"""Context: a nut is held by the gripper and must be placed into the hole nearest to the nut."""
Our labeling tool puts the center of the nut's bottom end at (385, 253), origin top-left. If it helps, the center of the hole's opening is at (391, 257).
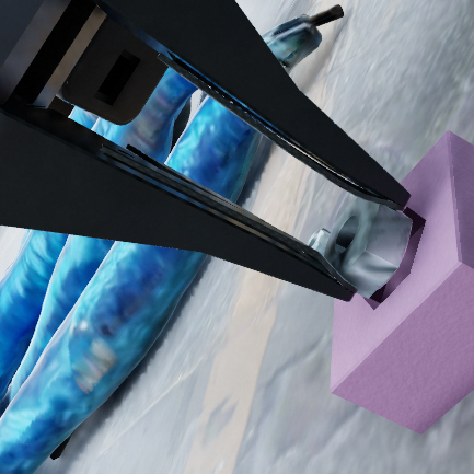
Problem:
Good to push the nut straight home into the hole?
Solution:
Yes. It's lined up and straight, so guide it straight in.
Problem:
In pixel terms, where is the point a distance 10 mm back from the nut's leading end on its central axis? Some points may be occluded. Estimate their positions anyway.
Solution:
(346, 234)
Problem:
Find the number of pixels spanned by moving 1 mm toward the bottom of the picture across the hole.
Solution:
4.6
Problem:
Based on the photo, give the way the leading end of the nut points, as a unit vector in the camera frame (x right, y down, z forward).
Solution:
[0.81, 0.44, 0.38]
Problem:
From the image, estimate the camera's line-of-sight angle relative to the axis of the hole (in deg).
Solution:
67°
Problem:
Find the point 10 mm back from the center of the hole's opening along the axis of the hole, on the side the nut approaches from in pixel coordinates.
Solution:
(352, 236)
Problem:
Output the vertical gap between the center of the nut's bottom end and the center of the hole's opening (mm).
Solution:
1.6 mm
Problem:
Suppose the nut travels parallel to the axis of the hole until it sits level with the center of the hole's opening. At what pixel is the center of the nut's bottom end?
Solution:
(391, 257)
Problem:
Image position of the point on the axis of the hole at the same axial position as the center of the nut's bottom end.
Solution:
(384, 253)
